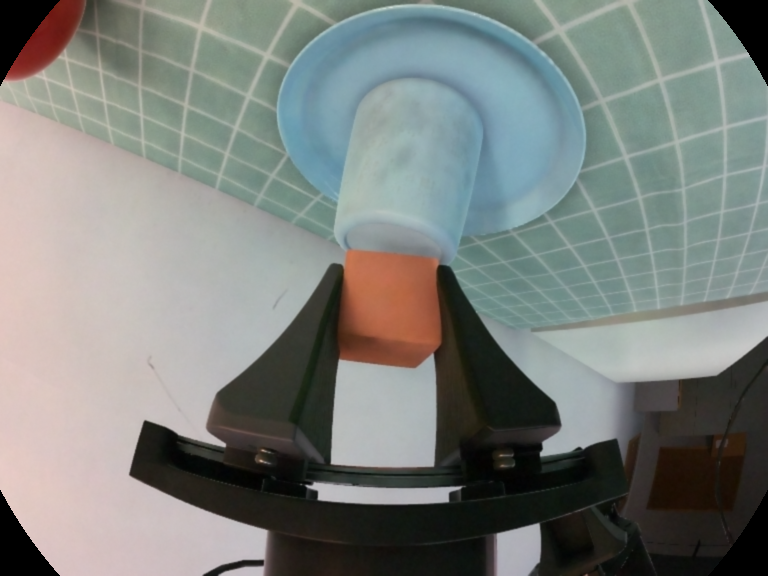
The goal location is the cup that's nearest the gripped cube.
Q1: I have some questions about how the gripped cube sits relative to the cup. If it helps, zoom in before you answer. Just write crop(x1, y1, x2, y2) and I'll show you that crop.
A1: crop(250, 110, 530, 390)
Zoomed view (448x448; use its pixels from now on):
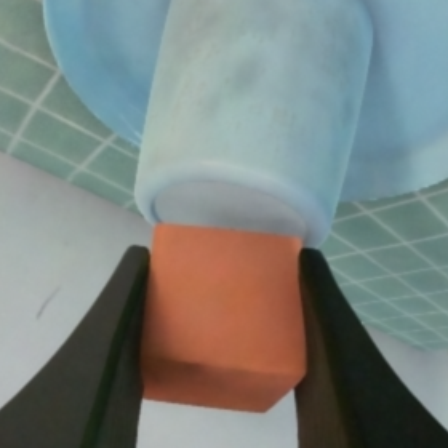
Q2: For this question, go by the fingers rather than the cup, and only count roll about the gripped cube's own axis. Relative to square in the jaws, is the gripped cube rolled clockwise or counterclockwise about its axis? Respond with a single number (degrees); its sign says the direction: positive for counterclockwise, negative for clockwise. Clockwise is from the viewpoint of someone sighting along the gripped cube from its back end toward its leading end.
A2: -6
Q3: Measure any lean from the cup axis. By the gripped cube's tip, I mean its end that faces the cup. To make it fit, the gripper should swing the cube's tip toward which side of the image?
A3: Right
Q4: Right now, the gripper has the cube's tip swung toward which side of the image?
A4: Left
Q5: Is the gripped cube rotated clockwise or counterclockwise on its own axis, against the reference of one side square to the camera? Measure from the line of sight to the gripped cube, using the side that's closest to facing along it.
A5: Clockwise
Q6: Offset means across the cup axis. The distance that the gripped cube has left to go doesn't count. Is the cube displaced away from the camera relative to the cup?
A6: No
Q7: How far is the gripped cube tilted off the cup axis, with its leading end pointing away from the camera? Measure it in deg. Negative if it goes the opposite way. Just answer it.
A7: +10
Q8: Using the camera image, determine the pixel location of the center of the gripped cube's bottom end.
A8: (219, 266)
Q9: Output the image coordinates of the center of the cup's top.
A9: (229, 222)
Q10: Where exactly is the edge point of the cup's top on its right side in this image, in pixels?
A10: (325, 243)
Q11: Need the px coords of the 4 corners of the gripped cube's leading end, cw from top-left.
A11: (154, 220), (303, 238), (268, 302), (150, 290)
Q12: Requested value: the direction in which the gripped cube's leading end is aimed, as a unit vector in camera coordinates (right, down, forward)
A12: [0.04, -0.88, 0.47]
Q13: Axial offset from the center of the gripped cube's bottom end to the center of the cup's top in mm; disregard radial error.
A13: 15.2 mm
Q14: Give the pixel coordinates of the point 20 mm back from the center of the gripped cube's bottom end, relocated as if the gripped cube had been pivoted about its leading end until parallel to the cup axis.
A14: (203, 340)
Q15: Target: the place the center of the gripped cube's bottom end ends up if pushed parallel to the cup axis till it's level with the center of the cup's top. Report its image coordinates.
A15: (230, 215)
